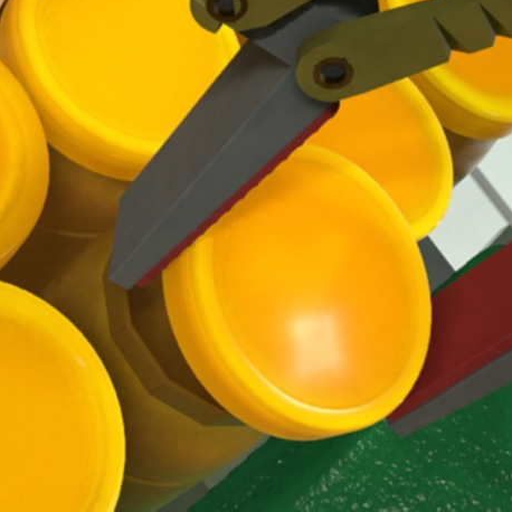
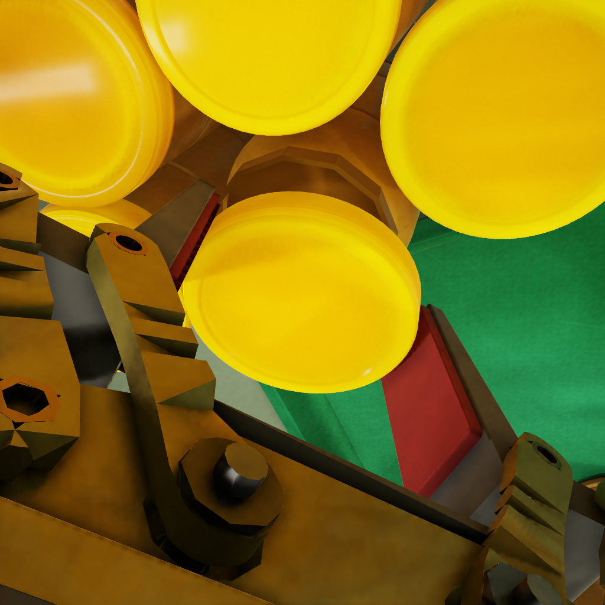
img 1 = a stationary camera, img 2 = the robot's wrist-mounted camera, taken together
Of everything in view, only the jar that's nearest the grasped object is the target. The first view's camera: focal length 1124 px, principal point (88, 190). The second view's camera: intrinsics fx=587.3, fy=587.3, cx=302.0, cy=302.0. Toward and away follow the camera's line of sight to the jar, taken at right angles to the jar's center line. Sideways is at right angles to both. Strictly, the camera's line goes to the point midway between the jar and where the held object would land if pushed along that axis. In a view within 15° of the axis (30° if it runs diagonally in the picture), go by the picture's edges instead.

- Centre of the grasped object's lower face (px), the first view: (287, 291)
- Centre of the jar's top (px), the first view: (228, 297)
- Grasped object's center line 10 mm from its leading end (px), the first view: (319, 280)
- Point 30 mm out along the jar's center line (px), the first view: (309, 241)
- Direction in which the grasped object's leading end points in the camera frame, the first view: [-0.46, 0.30, 0.83]
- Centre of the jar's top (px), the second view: (298, 248)
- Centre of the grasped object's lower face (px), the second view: (304, 291)
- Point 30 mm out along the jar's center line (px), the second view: (271, 310)
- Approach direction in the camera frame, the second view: [0.21, -0.55, 0.81]
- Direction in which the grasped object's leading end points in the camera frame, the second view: [0.17, -0.67, 0.73]
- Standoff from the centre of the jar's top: 14 mm
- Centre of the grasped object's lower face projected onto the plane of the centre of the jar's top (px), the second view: (314, 263)
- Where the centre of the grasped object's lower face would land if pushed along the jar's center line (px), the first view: (250, 315)

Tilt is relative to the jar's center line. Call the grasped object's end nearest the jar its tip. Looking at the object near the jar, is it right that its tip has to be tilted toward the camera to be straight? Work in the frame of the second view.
No

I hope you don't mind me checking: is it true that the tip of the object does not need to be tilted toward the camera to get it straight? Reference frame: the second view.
Yes

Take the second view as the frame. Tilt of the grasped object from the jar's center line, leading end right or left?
Left

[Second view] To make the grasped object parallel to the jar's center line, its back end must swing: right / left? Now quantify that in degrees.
Left, 4°

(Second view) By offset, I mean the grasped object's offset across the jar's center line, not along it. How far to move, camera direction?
3 mm toward the camera.

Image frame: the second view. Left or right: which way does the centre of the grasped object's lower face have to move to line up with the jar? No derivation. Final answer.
Left

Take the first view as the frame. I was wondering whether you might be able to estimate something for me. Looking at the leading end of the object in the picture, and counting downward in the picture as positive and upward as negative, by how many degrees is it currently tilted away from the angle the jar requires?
-8°

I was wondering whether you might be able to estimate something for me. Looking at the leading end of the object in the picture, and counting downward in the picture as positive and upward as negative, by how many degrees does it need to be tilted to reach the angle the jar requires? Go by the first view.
+8°
